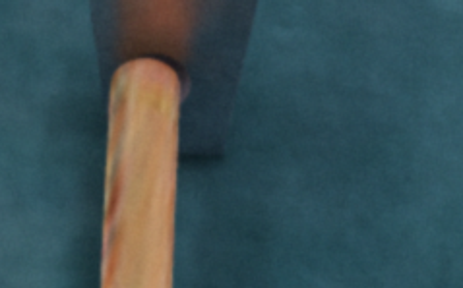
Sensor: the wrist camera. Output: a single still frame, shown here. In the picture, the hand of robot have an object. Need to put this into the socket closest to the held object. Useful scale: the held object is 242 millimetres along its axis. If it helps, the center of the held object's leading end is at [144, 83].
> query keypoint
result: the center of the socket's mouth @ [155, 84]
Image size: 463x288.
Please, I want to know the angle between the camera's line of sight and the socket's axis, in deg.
47
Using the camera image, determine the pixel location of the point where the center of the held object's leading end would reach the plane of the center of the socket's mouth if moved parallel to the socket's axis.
[146, 69]
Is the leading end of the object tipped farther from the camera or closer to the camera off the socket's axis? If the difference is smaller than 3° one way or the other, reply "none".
closer
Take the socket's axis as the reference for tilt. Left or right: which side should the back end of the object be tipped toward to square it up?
Left
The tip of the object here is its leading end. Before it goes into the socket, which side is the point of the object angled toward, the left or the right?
It's angled toward the left.
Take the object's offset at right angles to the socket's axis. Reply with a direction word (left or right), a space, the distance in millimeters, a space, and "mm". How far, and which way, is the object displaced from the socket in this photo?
left 4.0 mm
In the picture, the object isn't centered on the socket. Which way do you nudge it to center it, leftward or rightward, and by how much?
Rightward, 4.0 mm
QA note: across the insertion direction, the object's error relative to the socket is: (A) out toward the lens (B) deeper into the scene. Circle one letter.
A
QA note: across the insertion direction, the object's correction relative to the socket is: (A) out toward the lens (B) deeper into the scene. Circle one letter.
B
